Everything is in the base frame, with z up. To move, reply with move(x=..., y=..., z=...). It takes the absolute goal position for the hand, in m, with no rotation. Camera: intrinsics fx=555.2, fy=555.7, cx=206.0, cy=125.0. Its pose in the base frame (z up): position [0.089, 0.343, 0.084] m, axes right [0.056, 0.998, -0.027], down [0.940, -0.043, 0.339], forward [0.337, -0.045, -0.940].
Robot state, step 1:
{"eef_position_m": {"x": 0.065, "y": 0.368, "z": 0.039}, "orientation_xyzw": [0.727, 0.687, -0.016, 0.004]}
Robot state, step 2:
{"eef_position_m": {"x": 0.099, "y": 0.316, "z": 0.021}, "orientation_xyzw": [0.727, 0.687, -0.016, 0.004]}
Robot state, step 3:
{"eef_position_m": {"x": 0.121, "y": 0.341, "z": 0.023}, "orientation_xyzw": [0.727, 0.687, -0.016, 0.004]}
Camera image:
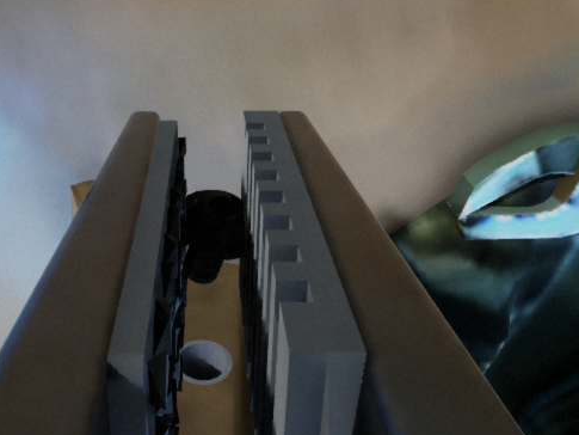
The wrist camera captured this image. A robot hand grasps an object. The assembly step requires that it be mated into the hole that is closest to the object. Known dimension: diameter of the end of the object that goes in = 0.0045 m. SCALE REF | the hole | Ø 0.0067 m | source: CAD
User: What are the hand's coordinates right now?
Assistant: {"x": 0.121, "y": 0.341, "z": 0.023}
